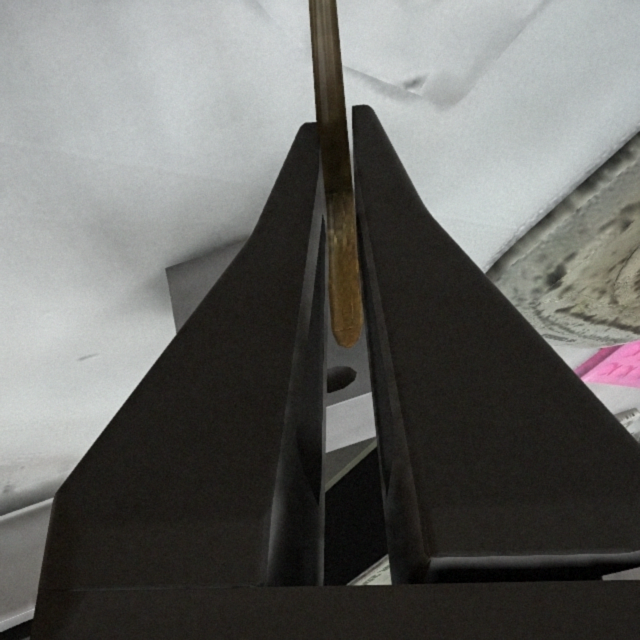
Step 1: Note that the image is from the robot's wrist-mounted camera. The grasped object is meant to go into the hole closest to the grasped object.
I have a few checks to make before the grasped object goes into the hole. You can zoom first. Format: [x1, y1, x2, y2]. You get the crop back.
[300, 240, 460, 400]
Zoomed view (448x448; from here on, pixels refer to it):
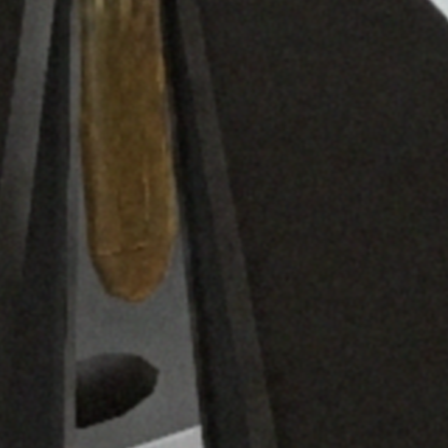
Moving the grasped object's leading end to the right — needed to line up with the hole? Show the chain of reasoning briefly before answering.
Leading end at (136, 294), hole at (94, 389)
Gap along the axis ≈ 14.5 mm
Pushed straight in, it lands at (155, 365)
Its miss has a component of 65.7 px to the right
Scale that way ≈ 10.11 px/mm
Offset = 65.7 / 10.11 = 6.5 mm
Final answer: no
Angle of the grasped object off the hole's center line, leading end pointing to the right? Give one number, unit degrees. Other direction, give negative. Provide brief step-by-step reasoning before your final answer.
Leading end at (136, 294)
30 mm back along its center line: (121, 102)
If it were straight, that would be at (85, 108)
The difference has a component of 36.7 px to the right
At about 12.9 px/mm, that's 36.7 / 12.9 = 2.8 mm
Its back end leans asin(2.8 / 30) = 5° that way, so its leading end points to the left
Final answer: -5
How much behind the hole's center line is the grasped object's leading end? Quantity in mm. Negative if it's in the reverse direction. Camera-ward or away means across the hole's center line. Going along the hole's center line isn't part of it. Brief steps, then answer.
Leading end at (136, 294), hole at (94, 389)
Gap along the axis ≈ 14.5 mm
Pushed straight in, it lands at (155, 365)
Its miss has a component of 5.6 px away from the viewer
Scale that way ≈ 9.01 px/mm
Offset = 5.6 / 9.01 = 0.6 mm
Final answer: +0.6
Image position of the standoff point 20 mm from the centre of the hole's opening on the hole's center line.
(60, 292)
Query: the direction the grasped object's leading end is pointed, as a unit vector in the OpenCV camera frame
[0.08, 0.53, 0.84]
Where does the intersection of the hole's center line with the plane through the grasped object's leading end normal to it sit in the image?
(70, 321)
